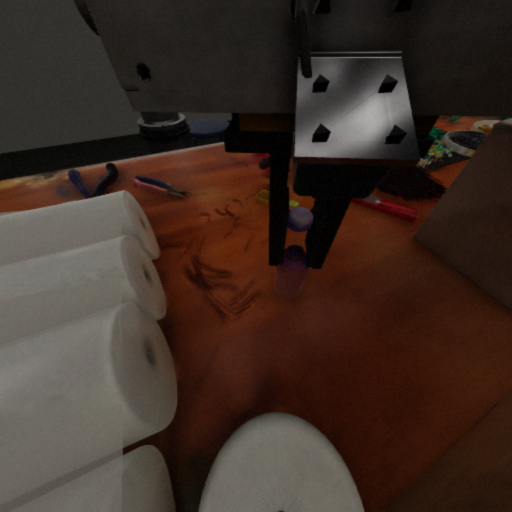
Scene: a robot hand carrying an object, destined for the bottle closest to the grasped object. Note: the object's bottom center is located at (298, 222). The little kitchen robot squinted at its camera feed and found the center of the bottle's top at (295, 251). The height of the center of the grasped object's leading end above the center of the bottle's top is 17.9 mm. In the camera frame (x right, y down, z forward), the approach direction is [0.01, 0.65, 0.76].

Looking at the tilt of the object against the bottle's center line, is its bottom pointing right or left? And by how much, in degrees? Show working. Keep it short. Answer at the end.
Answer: Bottom at (298, 222)
10 mm back along its center line: (300, 214)
If it were straight, that would be at (300, 210)
The difference has a component of 0.9 px right
At about 1.57 px/mm, that's 0.9 / 1.57 = 0.6 mm
Its upper end leans asin(0.6 / 10) = 3° that way, so its bottom points left
=> left, 3°
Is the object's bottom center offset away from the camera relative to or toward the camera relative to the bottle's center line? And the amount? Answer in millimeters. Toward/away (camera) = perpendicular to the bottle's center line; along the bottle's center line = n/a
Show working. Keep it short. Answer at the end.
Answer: Bottom at (298, 222), bottle at (295, 251)
Gap along the axis ≈ 17.9 mm
Pushed straight on, it lands at (294, 240)
Its miss has a component of 10.2 px away from the camera
Scale that way ≈ 0.97 px/mm
Offset = 10.2 / 0.97 = 10.5 mm
=> away, 10.5 mm
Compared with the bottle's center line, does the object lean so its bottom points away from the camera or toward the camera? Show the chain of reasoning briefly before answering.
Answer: If it were straight, the object would be seen about 51° from end-on
It's seen about 30° from end-on
Its upper end leans 51 - 30 = 21° toward the camera, so its bottom points away from the camera
=> away
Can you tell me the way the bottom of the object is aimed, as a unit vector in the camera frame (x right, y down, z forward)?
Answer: [0.05, 0.33, 0.94]
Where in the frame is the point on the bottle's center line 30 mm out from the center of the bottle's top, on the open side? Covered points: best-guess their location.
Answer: (302, 218)
